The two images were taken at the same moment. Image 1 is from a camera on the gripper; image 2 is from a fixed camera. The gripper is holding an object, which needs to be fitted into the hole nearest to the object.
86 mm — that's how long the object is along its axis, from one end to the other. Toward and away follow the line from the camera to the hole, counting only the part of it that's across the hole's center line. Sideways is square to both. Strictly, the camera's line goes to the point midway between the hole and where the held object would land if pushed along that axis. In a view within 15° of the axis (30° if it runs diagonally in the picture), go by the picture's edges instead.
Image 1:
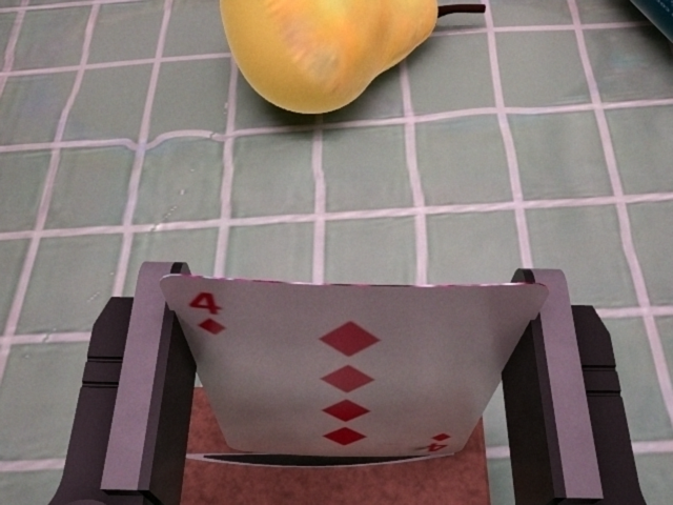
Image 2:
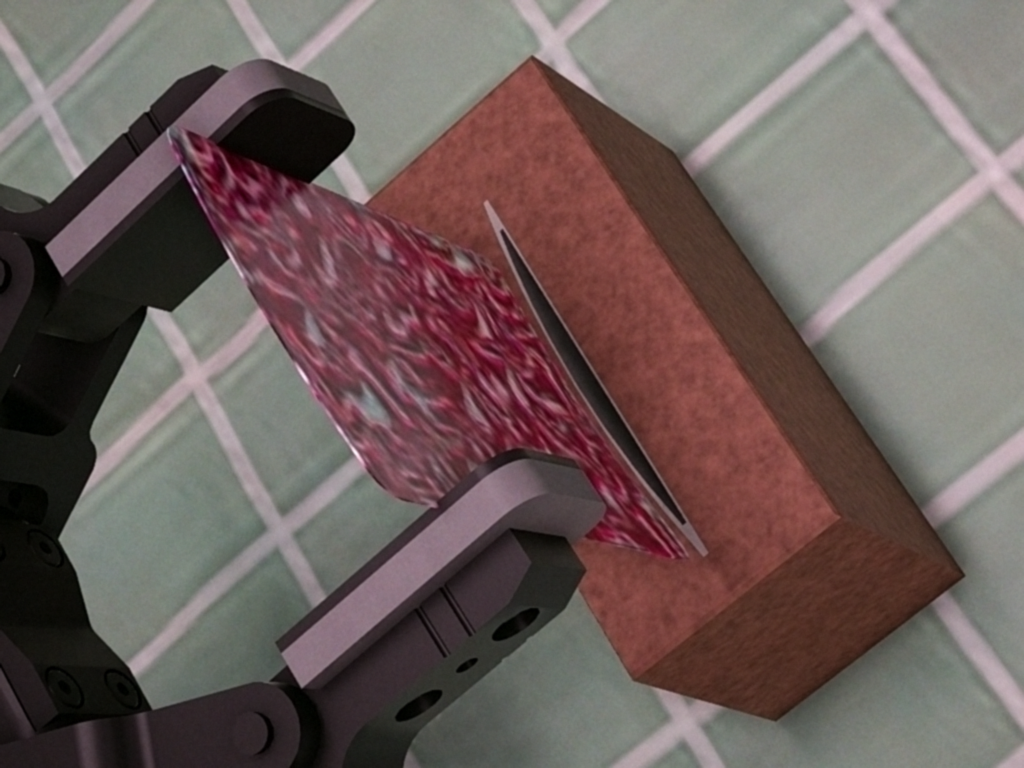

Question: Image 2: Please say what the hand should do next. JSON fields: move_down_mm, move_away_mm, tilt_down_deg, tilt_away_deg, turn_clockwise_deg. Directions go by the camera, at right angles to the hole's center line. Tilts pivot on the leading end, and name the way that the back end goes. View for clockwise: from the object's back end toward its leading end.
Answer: {"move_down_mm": -4.1, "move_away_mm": 7.1, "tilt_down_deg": -3, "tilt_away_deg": 5, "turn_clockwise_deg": 0}
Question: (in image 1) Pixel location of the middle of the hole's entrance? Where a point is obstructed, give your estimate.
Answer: x=315, y=460
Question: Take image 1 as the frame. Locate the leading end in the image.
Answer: x=345, y=453
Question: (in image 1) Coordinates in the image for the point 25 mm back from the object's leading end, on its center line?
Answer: x=346, y=420
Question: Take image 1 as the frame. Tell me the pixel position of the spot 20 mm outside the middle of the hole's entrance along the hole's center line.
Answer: x=304, y=436
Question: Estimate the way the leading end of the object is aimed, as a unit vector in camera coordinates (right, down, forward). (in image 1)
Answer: [0.00, 0.52, 0.85]
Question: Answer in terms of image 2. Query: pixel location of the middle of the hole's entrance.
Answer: x=583, y=376
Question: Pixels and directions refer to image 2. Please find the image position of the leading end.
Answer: x=587, y=409
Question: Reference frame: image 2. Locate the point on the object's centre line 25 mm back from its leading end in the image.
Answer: x=508, y=383
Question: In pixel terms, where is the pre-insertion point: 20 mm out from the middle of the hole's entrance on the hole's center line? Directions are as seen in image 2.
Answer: x=515, y=343
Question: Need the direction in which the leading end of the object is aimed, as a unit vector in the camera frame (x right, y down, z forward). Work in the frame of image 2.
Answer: [0.45, 0.15, 0.88]
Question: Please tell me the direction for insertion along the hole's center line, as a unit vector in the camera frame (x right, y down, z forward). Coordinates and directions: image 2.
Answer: [0.50, 0.23, 0.83]
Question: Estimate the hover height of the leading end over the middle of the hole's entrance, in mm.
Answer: 6
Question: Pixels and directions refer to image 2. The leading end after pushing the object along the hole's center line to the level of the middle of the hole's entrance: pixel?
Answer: x=608, y=419
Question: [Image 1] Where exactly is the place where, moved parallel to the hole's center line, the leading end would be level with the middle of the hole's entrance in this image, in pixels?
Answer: x=347, y=460
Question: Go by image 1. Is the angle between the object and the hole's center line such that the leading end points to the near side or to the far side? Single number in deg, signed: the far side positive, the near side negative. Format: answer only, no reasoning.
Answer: 2
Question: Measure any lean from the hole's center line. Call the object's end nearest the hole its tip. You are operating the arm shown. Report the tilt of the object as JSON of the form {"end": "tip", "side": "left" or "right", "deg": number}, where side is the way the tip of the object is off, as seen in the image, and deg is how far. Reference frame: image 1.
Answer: {"end": "tip", "side": "left", "deg": 6}
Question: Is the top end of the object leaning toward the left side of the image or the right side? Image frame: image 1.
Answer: Right side
